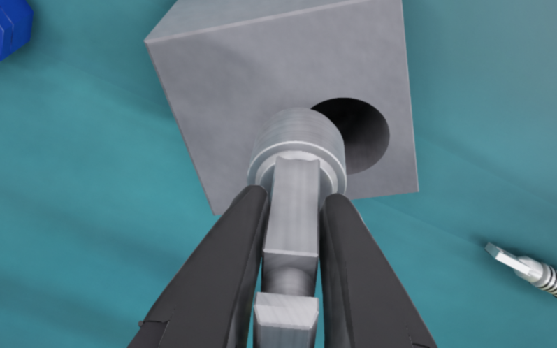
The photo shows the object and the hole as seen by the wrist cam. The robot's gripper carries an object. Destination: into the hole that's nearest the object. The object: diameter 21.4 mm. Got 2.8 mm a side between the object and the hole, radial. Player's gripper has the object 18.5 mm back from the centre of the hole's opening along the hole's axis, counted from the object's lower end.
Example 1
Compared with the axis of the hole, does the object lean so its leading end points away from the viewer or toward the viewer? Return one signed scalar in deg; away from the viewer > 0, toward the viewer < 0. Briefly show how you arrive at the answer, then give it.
If it were straight, the object would be seen about 35° from end-on
It's seen about 33° from end-on
Its rear end leans 35 - 33 = 2° toward the viewer, so its leading end points away from the viewer
Answer: 2
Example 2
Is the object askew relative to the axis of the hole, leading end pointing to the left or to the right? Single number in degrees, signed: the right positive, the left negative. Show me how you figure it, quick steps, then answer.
Leading end at x=299, y=142
50 mm back along its center line: x=285, y=319
If it were straight, that would be at x=286, y=326
The difference has a component of 0.3 px to the left
At about 6.53 px/mm, that's 0.3 / 6.53 = 0.0 mm
Its rear end leans asin(0.0 / 50) = 0° that way
Answer: 0
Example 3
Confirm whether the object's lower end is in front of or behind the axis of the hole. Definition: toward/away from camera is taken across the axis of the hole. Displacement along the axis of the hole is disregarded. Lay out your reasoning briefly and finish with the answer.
Leading end at x=299, y=142, hole at x=342, y=138
Gap along the axis ≈ 18.5 mm
Pushed straight in, it lands at x=302, y=104
Its miss has a component of 33.9 px toward the viewer
Scale that way ≈ 2.99 px/mm
Offset = 33.9 / 2.99 = 11.3 mm
Answer: In front
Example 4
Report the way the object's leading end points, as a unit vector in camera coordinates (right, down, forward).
[0.08, -0.50, 0.86]
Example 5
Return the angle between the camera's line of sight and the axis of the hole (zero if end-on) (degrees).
34
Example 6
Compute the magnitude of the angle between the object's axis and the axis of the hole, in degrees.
2
